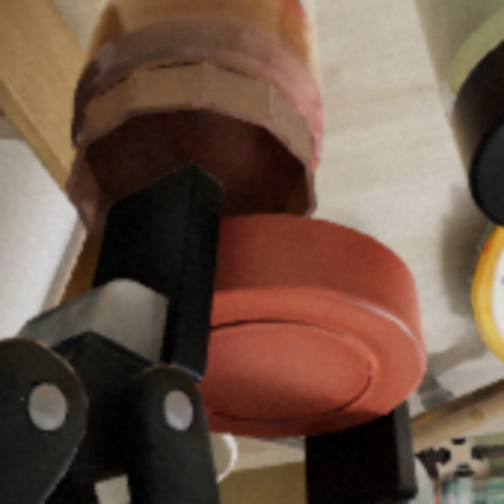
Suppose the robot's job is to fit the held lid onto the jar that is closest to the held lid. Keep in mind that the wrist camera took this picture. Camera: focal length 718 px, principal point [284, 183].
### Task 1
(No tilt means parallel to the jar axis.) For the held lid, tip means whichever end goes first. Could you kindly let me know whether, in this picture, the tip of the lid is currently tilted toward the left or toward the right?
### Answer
The tip is tilted toward the right.
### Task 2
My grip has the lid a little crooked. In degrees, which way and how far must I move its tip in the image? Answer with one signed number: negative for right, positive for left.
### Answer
2°
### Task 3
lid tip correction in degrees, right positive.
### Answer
-2
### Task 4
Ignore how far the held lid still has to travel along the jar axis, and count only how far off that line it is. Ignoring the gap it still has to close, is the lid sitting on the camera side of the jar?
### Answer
No
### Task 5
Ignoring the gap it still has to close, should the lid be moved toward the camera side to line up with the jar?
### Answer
Yes
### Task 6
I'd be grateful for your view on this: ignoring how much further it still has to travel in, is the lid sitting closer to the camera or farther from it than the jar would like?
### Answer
farther
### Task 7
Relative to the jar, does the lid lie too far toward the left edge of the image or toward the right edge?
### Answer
It lies too far toward the right edge.
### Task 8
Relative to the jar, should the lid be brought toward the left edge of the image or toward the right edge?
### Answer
It should be brought toward the left edge.
